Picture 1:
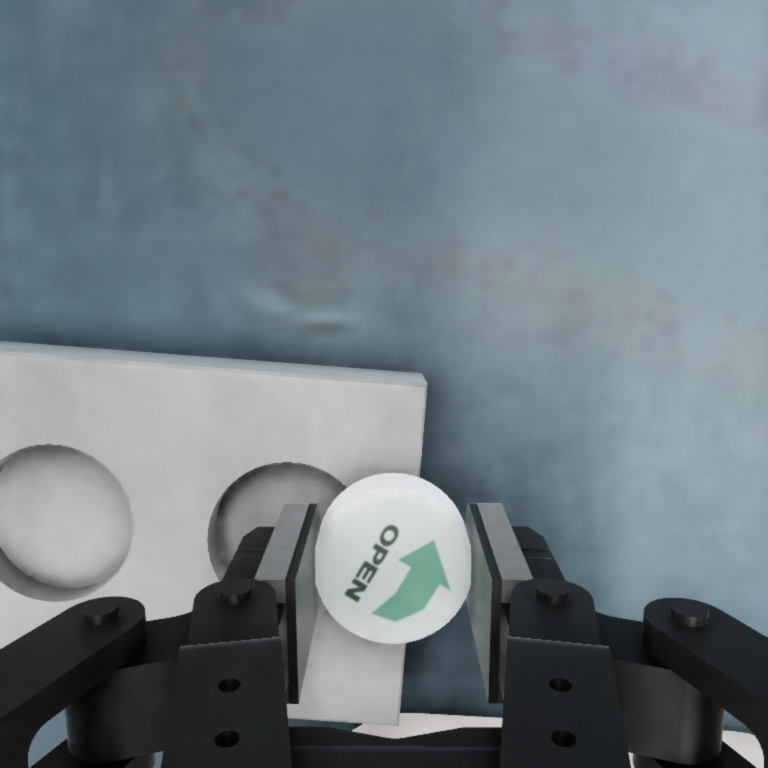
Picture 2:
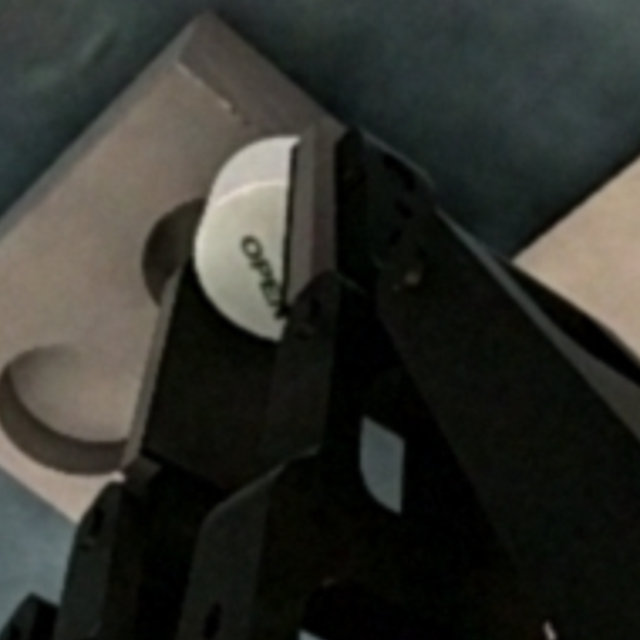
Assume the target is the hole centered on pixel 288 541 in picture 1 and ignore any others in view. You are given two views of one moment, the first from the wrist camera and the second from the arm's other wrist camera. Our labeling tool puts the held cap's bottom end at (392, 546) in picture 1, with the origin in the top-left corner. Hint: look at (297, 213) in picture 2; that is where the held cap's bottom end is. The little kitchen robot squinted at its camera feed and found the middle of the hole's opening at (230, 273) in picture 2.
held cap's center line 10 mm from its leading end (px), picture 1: (393, 561)
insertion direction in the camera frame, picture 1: [0.00, -0.11, 0.99]
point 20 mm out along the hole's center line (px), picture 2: (207, 356)
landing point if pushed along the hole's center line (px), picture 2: (300, 197)
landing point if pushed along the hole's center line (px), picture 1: (392, 539)
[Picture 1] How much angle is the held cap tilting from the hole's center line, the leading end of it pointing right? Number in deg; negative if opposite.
0.8
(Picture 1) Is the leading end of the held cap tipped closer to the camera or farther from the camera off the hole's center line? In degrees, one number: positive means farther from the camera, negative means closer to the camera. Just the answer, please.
1.1
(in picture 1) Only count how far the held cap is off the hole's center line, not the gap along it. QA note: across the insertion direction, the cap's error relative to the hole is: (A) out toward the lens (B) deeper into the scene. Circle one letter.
A
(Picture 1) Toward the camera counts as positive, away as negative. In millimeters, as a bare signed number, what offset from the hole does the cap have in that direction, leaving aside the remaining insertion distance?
4.2
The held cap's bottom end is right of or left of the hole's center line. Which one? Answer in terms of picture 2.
right
